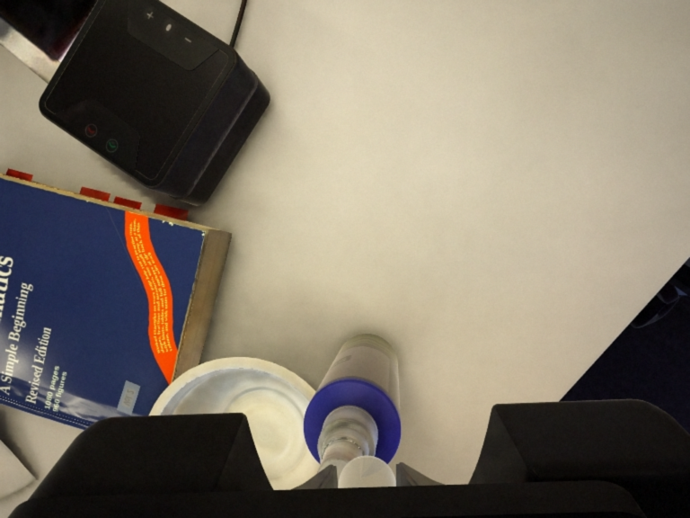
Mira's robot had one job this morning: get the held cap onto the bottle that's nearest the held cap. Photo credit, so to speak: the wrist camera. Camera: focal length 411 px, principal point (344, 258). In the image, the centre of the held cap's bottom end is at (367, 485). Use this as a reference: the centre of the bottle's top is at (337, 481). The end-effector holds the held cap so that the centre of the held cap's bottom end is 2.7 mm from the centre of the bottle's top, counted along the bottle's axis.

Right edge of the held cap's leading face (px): (395, 492)
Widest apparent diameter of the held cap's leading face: 62 px
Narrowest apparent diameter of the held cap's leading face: 58 px
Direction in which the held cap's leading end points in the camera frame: [0.04, 0.13, 0.99]
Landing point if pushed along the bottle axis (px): (367, 482)

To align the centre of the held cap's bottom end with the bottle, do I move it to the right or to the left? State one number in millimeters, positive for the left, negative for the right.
11.5

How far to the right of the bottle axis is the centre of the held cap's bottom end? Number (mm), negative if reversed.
11.5

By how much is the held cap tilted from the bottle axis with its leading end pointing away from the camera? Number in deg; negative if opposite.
8

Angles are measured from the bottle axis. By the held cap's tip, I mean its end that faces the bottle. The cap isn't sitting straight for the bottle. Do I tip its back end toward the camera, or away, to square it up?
Away

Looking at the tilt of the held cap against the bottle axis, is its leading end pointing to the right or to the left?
Left

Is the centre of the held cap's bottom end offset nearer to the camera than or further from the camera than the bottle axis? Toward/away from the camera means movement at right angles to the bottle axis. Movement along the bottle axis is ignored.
Nearer

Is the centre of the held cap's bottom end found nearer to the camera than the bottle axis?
Yes
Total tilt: 8°
